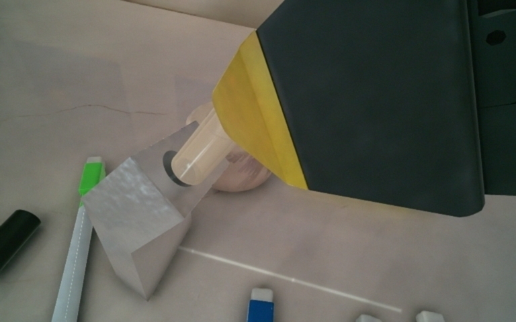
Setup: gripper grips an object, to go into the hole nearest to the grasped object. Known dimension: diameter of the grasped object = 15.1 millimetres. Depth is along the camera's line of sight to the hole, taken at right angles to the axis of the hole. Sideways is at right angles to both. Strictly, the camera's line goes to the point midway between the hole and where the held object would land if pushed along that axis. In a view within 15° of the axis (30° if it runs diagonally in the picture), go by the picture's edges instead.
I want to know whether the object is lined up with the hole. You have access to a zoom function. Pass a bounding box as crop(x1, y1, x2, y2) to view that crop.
crop(150, 90, 260, 200)
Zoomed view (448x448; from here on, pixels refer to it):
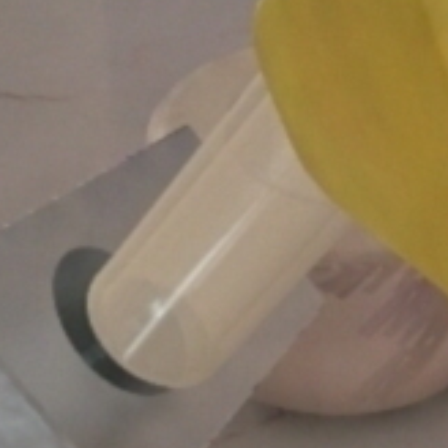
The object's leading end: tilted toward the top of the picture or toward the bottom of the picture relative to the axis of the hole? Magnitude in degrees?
Down, 10 degrees
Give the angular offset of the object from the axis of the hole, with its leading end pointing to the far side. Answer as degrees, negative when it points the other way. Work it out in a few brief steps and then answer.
If it were straight, the object would be seen about 55° from end-on
It's seen about 49° from end-on
Its rear end leans 55 - 49 = 6° to the near side, so its leading end points to the far side
Final answer: 6
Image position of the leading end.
(155, 326)
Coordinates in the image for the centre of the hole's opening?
(122, 320)
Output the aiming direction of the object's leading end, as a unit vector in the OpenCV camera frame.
[-0.62, 0.60, 0.50]
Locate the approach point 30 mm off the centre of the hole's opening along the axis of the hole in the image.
(343, 158)
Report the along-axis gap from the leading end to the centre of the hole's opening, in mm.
2.8 mm
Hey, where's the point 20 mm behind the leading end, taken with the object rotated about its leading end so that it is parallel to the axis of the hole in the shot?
(301, 221)
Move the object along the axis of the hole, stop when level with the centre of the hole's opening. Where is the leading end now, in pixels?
(136, 339)
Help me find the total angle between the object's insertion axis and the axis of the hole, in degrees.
13 degrees
